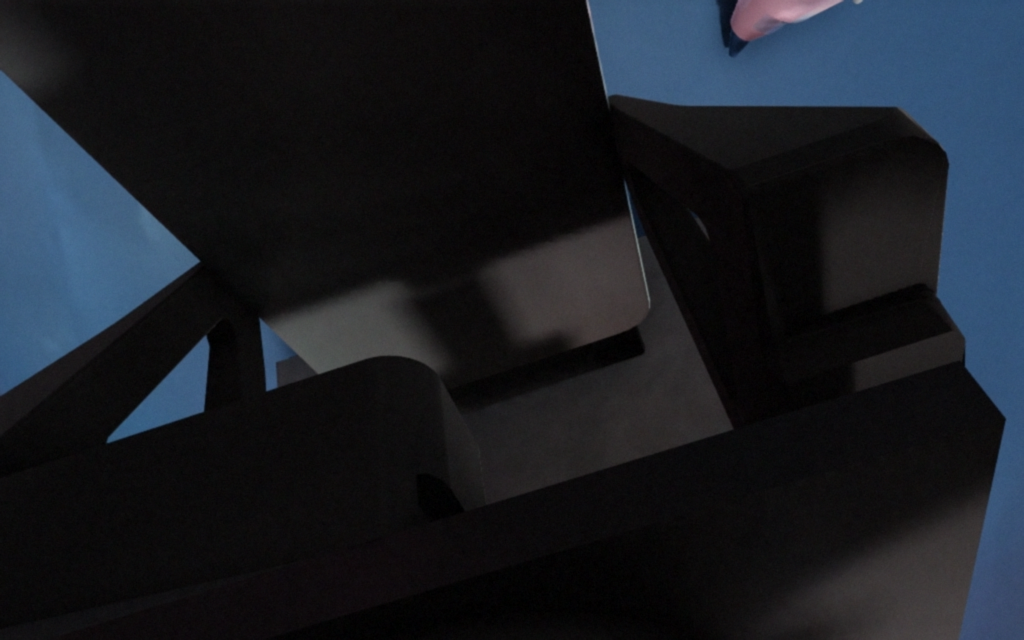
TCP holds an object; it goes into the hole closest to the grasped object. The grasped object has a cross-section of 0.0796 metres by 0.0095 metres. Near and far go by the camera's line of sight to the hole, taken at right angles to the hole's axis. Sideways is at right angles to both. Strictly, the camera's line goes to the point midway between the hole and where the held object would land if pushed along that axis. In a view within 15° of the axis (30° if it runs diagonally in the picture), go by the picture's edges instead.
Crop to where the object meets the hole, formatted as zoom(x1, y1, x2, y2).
zoom(190, 0, 780, 590)
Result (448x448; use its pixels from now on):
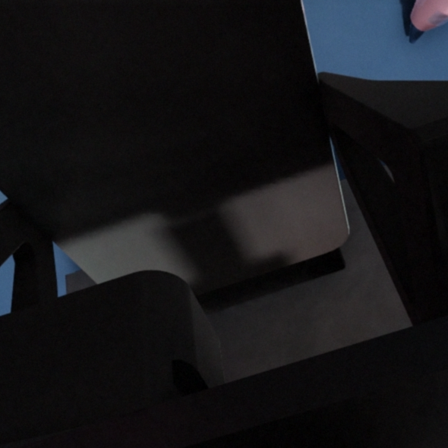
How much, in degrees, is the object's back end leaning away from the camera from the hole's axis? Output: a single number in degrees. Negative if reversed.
-1
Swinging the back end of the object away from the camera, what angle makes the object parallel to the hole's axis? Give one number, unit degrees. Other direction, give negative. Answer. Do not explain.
1
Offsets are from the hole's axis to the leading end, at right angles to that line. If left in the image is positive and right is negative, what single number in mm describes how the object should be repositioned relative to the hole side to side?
+4.7 mm
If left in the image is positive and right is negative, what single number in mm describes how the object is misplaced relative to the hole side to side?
-4.7 mm
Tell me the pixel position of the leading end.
(237, 271)
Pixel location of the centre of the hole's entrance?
(233, 291)
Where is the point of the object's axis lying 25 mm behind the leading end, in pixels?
(216, 234)
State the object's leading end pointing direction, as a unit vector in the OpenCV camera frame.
[0.25, 0.49, 0.83]
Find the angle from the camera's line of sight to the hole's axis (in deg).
31
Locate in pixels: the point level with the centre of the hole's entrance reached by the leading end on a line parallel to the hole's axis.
(244, 285)
